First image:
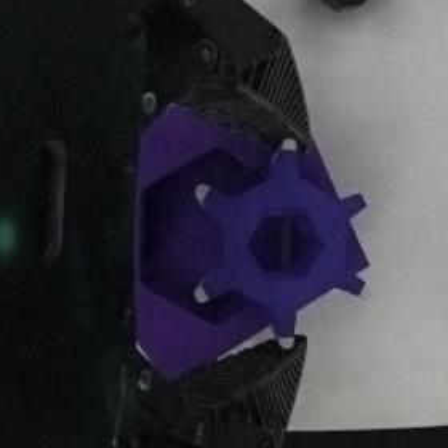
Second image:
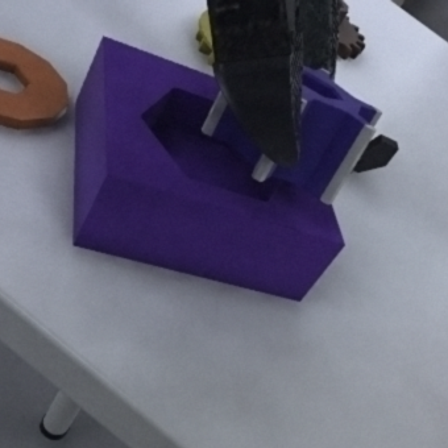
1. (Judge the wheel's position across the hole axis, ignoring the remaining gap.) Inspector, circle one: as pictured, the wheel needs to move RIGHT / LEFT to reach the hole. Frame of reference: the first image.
Left
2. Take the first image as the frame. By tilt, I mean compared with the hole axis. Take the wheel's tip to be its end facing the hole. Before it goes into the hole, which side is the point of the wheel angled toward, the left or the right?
It's angled toward the right.
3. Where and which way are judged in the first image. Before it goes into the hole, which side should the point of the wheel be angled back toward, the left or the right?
It should be angled back toward the left.
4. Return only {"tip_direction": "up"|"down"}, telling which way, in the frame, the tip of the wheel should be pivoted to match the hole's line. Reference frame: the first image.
{"tip_direction": "up"}
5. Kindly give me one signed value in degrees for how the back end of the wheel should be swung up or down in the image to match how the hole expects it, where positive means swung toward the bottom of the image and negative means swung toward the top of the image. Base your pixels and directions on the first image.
+11°
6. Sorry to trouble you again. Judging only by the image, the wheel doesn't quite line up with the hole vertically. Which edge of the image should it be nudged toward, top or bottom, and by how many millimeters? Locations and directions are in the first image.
Top, 4 mm
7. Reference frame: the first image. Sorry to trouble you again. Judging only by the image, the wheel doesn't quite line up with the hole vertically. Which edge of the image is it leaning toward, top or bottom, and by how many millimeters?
Bottom, 4 mm
